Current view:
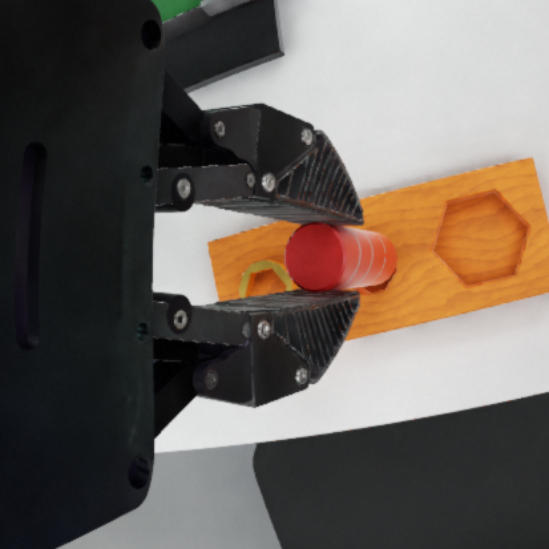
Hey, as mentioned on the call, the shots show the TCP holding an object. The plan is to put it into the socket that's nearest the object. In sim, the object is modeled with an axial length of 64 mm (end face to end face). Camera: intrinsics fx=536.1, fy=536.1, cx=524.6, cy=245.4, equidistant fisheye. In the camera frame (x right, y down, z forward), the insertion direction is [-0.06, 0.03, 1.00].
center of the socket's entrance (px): (368,266)
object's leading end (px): (372,258)
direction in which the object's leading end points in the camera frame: [0.04, 0.03, 1.00]
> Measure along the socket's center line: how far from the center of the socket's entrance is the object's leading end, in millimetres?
Can't tell exactly from nearly end-on: about 12 to 39 mm. A side view would help.
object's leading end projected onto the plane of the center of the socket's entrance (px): (379,258)
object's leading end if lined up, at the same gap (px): (360,266)
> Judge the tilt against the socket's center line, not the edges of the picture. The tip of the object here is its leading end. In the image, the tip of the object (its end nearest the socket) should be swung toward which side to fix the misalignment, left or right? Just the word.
left
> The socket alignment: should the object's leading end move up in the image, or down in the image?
down
